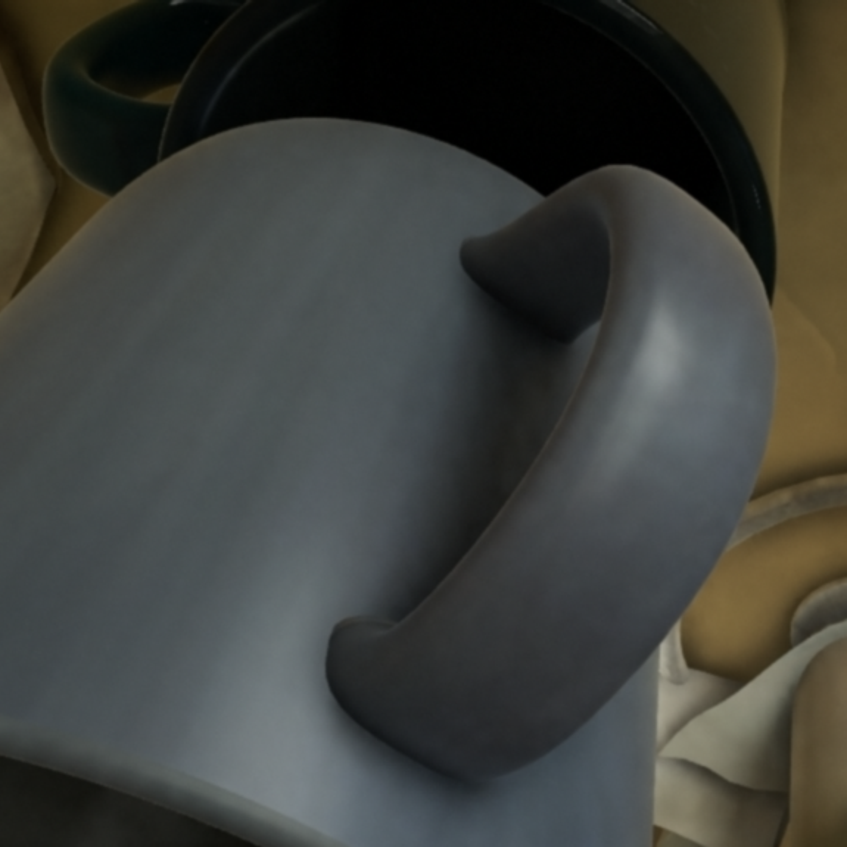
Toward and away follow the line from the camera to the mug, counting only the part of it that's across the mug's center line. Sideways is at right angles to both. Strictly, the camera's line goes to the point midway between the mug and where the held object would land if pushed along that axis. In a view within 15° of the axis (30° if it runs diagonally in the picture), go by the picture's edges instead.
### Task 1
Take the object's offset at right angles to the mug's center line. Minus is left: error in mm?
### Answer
-3.8 mm
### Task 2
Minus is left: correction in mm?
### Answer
3.8 mm
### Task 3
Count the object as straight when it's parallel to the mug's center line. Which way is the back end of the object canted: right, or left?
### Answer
It's canted right.
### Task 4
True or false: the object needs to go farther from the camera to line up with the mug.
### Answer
True
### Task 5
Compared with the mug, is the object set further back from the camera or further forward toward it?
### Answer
Further forward
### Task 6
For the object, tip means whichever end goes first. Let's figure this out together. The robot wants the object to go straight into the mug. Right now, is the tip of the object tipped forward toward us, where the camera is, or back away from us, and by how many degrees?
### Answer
Forward toward us, 5 degrees.
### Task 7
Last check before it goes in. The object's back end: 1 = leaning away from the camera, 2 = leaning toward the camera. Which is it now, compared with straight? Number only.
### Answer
1
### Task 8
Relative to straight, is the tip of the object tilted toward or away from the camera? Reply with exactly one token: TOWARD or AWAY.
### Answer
TOWARD
